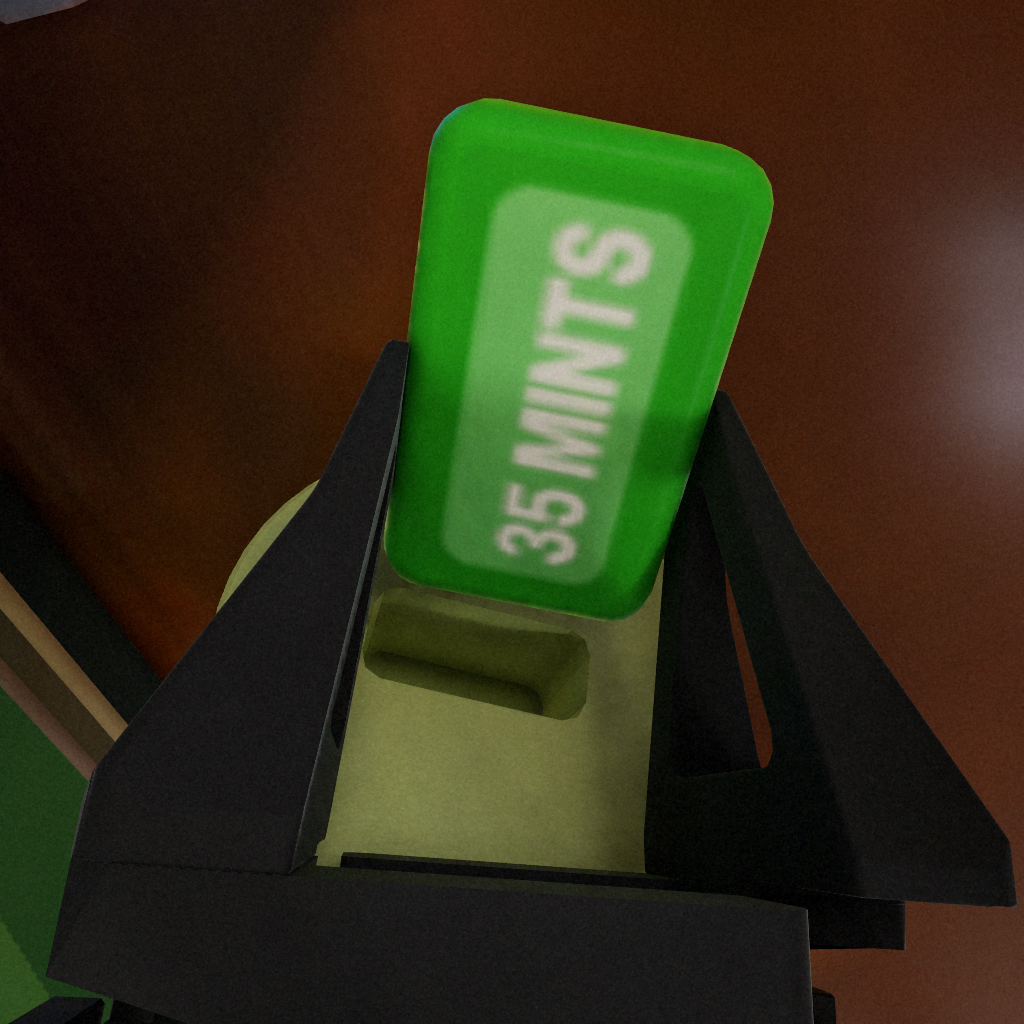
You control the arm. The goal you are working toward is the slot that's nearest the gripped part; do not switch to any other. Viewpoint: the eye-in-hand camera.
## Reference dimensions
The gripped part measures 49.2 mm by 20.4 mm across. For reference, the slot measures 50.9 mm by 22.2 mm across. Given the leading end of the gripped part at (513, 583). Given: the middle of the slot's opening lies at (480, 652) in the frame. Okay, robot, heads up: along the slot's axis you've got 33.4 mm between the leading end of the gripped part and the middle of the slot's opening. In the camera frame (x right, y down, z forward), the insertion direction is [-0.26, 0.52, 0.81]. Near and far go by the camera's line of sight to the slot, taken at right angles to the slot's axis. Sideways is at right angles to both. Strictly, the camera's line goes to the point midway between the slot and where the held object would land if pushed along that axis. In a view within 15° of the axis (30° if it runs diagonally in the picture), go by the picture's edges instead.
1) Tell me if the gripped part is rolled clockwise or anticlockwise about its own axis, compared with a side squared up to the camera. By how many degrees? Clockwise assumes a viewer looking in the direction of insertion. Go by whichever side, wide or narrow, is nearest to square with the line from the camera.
anticlockwise, 2.3°
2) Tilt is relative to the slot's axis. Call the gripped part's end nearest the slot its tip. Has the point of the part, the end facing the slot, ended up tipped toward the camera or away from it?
Toward the camera
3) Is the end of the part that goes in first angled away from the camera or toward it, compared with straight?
toward
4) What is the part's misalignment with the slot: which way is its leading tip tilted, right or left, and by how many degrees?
Right, 14.9 degrees
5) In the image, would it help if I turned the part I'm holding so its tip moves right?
No
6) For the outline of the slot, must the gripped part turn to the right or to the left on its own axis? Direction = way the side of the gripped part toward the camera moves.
right
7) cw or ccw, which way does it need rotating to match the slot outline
ccw
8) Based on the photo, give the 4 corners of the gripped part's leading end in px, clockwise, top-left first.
(410, 537), (621, 579), (625, 632), (392, 587)
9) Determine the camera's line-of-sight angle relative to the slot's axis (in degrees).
26.2°
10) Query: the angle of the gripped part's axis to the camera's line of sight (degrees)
56.0°
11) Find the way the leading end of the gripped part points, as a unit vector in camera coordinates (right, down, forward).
[-0.18, 0.86, 0.49]
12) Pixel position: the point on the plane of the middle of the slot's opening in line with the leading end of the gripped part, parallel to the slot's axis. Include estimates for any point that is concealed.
(473, 651)
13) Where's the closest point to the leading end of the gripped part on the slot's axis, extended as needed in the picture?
(520, 585)
